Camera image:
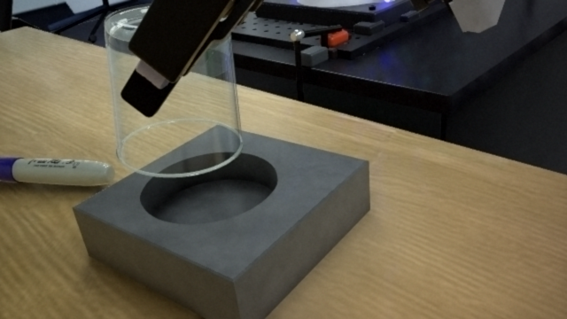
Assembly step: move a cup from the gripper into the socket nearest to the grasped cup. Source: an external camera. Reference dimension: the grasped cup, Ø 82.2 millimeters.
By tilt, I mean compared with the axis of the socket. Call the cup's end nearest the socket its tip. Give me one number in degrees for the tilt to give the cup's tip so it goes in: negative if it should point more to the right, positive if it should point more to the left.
-5°
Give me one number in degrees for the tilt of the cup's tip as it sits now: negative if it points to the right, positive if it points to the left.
+5°
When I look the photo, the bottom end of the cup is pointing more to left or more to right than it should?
left
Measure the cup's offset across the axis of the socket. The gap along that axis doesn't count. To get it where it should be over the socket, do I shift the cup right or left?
right
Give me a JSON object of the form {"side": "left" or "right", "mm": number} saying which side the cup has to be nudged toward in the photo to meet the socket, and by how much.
{"side": "right", "mm": 13}
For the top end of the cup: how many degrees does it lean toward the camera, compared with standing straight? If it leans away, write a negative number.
+2°
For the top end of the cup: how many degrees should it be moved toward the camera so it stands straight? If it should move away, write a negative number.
-2°
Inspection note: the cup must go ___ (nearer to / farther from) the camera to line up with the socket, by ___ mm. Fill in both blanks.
Nearer to, 32 mm
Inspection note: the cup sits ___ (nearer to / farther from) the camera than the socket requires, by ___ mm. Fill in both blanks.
Farther from, 32 mm
